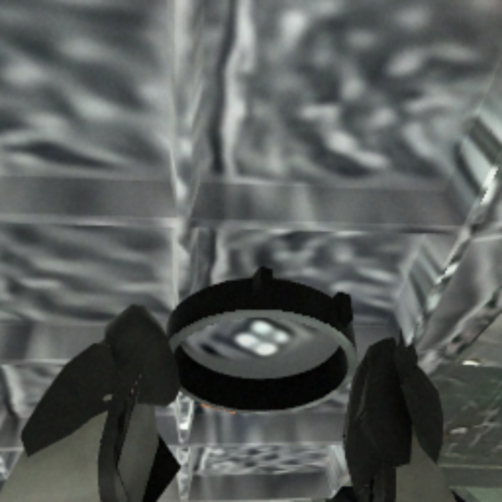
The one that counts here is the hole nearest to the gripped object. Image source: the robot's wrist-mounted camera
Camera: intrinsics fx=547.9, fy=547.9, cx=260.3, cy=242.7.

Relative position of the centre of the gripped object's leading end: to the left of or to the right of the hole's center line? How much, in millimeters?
left, 14.0 mm

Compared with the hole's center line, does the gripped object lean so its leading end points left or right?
right

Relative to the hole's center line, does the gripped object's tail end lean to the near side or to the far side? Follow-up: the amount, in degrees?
far side, 1 deg

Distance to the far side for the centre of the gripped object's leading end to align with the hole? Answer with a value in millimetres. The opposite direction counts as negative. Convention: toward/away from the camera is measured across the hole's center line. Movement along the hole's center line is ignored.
+5.9

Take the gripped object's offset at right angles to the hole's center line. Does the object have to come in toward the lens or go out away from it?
out

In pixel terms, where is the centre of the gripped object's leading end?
x=260, y=328

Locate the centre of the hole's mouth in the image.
x=309, y=302

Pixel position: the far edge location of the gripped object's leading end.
x=268, y=372

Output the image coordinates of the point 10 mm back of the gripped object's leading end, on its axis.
x=259, y=362

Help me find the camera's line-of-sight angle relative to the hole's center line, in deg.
52 deg

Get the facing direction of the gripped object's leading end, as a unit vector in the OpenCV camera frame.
[0.01, -0.72, 0.69]

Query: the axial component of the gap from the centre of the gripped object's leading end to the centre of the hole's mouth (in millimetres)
10.8 mm

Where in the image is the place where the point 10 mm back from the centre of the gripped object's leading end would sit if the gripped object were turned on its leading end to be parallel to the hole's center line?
x=262, y=362

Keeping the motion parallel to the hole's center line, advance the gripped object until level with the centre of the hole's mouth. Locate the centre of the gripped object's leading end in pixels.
x=257, y=295

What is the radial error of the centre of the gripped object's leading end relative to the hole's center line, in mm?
15.2 mm
